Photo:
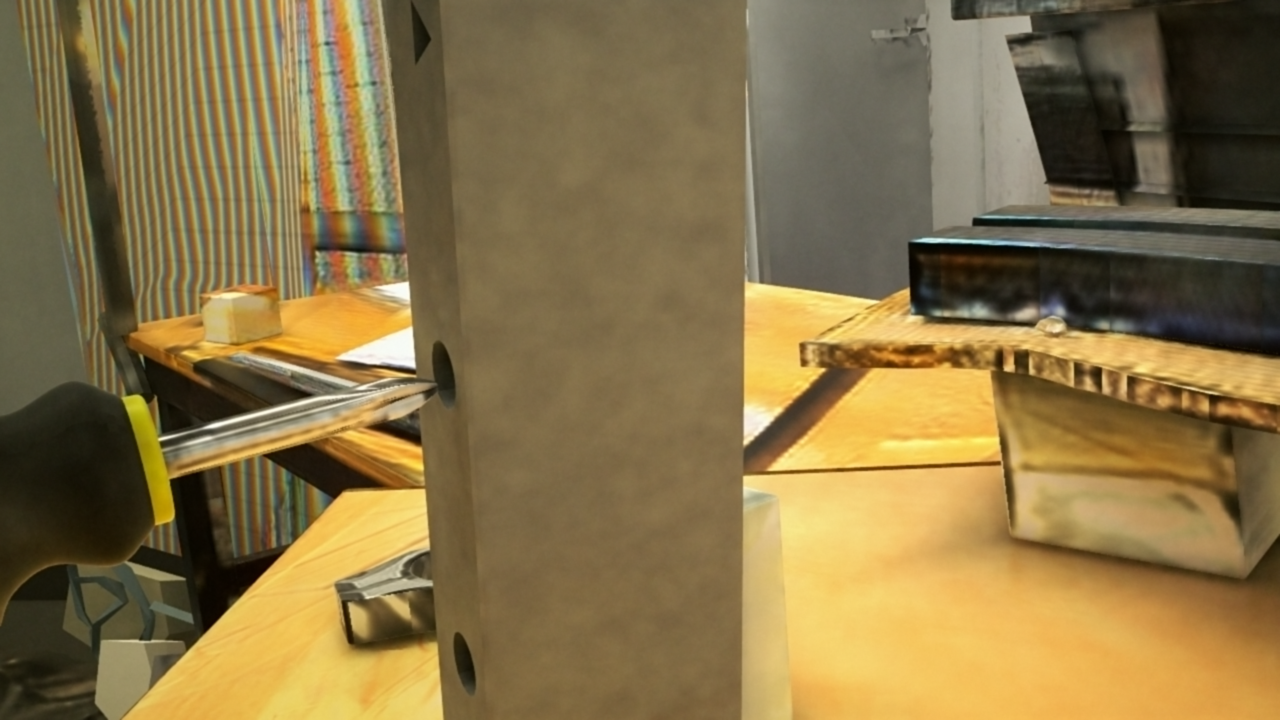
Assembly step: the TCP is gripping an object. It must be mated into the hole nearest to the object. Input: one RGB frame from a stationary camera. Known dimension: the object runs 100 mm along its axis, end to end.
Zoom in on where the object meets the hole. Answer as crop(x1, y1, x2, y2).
crop(180, 210, 490, 520)
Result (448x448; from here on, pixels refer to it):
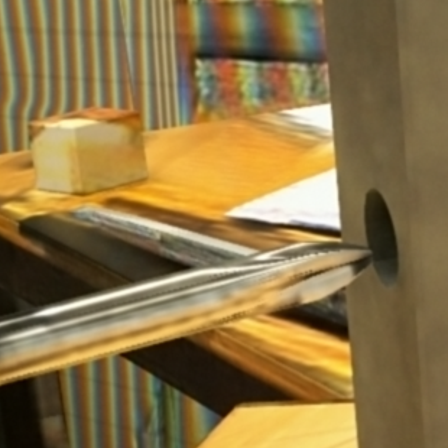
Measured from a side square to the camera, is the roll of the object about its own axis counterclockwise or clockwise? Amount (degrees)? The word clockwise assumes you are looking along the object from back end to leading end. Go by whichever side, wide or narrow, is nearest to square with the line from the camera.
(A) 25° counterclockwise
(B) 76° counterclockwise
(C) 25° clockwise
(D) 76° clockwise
C
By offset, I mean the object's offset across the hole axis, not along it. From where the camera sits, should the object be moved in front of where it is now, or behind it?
behind
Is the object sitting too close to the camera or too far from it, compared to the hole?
Too close
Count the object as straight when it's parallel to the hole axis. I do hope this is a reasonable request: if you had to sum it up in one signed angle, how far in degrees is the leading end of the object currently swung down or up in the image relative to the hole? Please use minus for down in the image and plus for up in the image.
+4°
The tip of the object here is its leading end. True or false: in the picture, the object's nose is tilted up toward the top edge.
True
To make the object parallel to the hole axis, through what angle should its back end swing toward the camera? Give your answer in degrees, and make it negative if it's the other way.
1
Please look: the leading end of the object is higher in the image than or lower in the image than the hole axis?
Lower
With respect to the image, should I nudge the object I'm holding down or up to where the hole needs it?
up
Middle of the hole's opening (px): x=380, y=239
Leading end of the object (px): x=370, y=254
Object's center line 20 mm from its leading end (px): x=162, y=309
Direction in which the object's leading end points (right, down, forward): [0.89, -0.24, 0.39]
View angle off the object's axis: 75°
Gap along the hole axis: 2.6 mm
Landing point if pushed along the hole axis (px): x=396, y=249
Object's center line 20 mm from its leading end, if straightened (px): x=160, y=294
